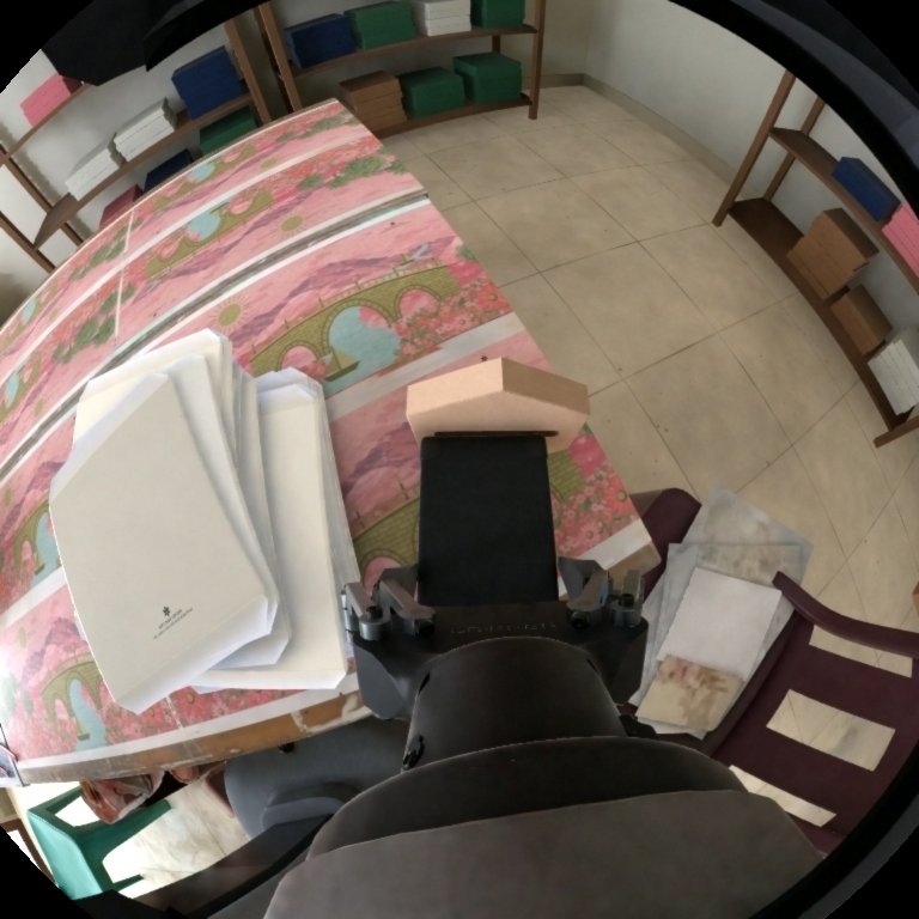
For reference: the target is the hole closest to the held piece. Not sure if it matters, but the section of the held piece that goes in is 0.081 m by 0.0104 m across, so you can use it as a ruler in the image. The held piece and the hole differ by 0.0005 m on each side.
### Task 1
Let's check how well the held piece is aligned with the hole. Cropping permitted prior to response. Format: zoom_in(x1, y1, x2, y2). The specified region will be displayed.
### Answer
zoom_in(410, 370, 700, 660)
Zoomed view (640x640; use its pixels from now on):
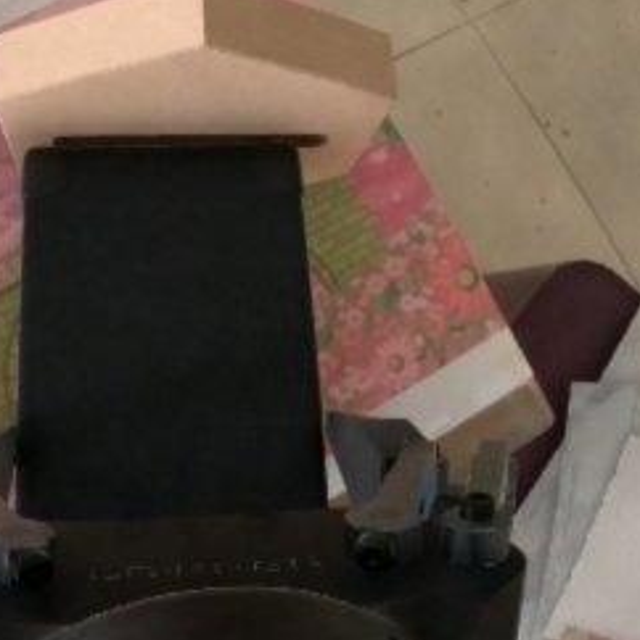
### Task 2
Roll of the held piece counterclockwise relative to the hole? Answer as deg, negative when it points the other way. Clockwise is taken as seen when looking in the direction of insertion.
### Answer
-0.5
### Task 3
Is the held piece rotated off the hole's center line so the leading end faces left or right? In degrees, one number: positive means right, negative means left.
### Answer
-1.4
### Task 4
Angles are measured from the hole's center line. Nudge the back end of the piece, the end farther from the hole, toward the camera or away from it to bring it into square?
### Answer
Away from it
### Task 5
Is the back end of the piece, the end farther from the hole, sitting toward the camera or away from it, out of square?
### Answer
Toward the camera
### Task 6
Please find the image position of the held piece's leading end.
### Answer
(160, 146)
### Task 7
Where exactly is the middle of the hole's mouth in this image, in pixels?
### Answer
(191, 141)
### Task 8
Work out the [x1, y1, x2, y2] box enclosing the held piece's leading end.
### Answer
[25, 137, 295, 156]
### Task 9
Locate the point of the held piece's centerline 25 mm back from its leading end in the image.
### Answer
(163, 224)
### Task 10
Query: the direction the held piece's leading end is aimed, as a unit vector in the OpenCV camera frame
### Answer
[-0.01, -0.89, 0.45]
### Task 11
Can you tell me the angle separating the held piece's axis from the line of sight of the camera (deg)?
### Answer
60.3
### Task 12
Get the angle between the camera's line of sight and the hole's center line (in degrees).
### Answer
69.3
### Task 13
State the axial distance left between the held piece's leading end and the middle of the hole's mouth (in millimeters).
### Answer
2
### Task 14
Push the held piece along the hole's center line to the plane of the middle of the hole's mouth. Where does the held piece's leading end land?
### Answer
(160, 141)
